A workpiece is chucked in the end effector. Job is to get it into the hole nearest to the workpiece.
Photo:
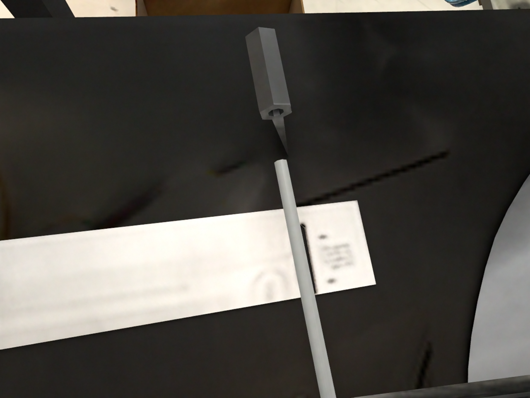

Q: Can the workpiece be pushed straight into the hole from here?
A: Not yet. Swing the workpiece's rear end 4.0° further from the camera, pivoting on its leading end. Shift the workpiece 1.9 mm to the right and 9.5 mm further from the camera. Then guide it straight in.
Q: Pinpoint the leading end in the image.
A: [280, 162]
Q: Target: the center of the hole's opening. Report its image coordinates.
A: [276, 112]
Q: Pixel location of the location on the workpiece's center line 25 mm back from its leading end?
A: [294, 232]
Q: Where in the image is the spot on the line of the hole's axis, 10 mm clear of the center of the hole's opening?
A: [280, 136]
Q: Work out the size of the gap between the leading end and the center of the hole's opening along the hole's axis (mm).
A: 22.8 mm
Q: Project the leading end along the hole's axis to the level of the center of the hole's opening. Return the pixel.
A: [268, 102]
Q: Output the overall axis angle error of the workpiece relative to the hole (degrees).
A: 4.0°
